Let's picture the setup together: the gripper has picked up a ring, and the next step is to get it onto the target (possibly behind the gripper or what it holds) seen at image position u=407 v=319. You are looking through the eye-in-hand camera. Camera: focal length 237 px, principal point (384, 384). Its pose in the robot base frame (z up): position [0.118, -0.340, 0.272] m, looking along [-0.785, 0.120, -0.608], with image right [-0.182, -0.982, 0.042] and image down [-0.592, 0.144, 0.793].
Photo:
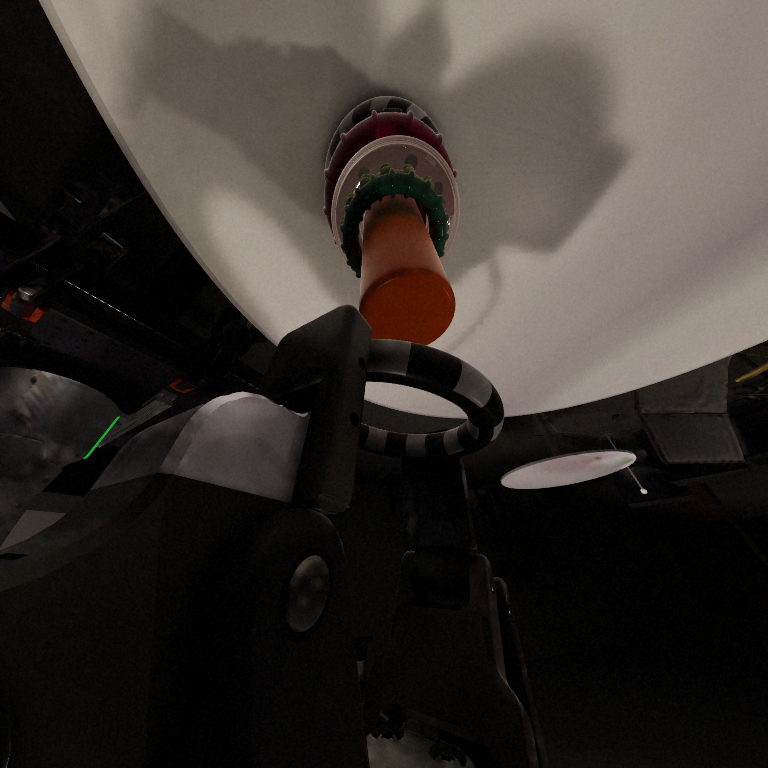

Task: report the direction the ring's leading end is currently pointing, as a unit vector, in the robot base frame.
[0.02, -0.23, -0.97]
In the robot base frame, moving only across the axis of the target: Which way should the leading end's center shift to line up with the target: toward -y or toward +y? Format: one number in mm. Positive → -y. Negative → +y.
+7.7
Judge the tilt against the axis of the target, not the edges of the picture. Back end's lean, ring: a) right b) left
b
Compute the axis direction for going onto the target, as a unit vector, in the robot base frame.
[0.00, 0.00, -1.00]
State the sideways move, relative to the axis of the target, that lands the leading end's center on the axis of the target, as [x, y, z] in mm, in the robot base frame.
[-0.5, -7.7, 0.0]
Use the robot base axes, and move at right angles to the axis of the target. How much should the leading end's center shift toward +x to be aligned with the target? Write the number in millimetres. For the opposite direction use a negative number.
-0.5
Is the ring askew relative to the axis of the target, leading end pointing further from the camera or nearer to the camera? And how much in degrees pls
nearer, 2°
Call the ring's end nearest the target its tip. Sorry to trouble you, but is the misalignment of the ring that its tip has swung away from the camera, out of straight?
No
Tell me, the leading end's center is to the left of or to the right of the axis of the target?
left
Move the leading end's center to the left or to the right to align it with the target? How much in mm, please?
right, 7.7 mm
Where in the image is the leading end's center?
(396, 401)
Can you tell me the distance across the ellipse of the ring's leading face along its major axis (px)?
192 px
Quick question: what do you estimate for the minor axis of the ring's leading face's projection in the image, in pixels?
100 px
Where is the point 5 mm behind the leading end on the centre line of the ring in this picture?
(393, 415)
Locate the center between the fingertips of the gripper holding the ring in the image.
(392, 388)
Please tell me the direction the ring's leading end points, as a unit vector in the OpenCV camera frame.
[0.18, -0.82, 0.55]
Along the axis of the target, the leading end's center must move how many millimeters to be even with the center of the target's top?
39.9 mm
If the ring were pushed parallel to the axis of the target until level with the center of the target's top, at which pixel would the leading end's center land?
(389, 321)
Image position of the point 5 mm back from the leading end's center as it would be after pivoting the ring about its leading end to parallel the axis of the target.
(397, 415)
